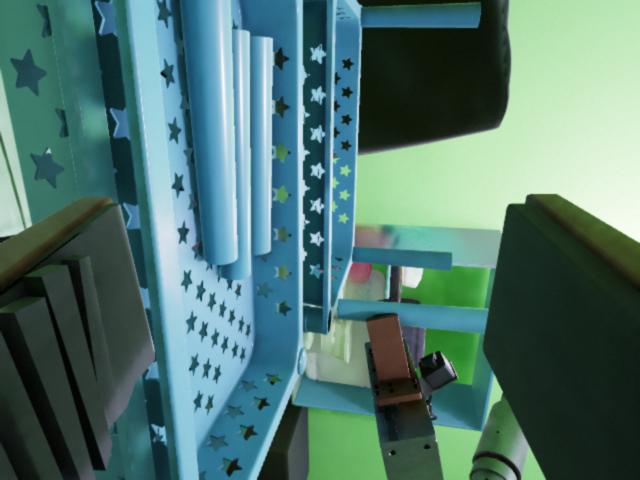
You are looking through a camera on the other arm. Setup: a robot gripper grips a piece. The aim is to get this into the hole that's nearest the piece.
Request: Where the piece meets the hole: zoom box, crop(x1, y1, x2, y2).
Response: crop(300, 260, 410, 370)
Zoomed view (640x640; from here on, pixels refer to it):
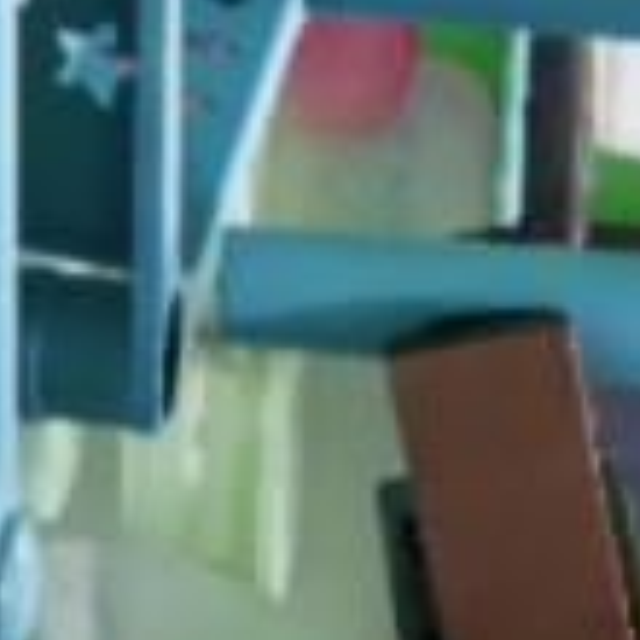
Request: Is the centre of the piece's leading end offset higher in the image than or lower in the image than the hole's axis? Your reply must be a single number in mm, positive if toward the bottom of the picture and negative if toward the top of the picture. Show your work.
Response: Leading end at (216, 282), hole at (172, 357)
Gap along the axis ≈ 5.3 mm
Pushed straight in, it lands at (181, 279)
Its miss has a component of 78.9 px toward the top of the picture
Scale that way ≈ 6.86 px/mm
Offset = 78.9 / 6.86 = 11.5 mm
Final answer: -11.5
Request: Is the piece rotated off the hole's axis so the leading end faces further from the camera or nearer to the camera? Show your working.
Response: If it were straight, the piece would be seen about 83° from end-on
It's seen about 94° from end-on
Its back end leans 94 - 83 = 11° further from the camera, so its leading end points nearer to the camera
Final answer: nearer
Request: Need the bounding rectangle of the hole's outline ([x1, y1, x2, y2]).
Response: [160, 291, 183, 424]
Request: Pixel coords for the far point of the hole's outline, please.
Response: (181, 357)
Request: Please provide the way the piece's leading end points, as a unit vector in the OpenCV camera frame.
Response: [-1.00, -0.09, -0.02]
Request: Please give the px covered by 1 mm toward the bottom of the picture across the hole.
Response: 6.9
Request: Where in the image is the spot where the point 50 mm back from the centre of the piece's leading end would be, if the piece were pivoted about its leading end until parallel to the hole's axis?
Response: (558, 316)
